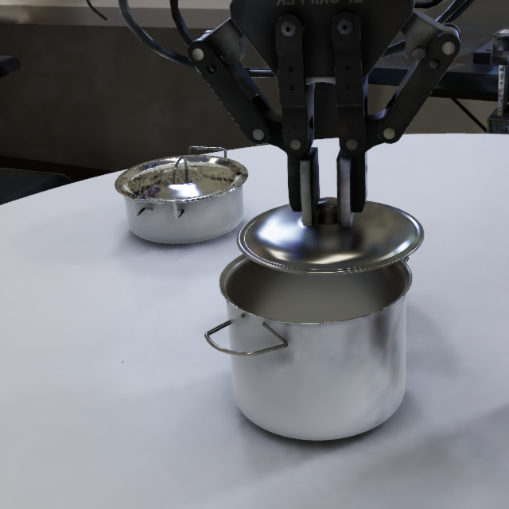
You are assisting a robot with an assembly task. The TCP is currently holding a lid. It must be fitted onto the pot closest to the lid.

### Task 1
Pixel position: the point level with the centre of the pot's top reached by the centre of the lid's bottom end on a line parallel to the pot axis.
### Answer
[330, 249]

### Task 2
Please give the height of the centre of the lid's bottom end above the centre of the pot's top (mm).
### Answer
8.4 mm

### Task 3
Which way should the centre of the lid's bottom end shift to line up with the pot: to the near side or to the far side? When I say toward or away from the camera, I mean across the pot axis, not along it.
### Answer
Near side

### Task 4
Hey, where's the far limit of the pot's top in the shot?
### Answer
[314, 237]

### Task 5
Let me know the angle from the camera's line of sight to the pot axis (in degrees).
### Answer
64 degrees

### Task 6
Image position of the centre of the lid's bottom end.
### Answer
[329, 234]

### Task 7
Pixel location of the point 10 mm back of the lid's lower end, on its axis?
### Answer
[328, 216]

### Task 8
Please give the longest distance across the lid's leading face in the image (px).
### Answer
187 px

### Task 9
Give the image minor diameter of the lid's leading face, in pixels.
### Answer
75 px

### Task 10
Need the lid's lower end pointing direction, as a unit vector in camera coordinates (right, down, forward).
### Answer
[0.07, 0.91, 0.41]

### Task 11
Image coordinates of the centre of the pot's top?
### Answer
[314, 276]

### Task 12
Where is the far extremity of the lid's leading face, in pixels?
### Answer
[327, 200]
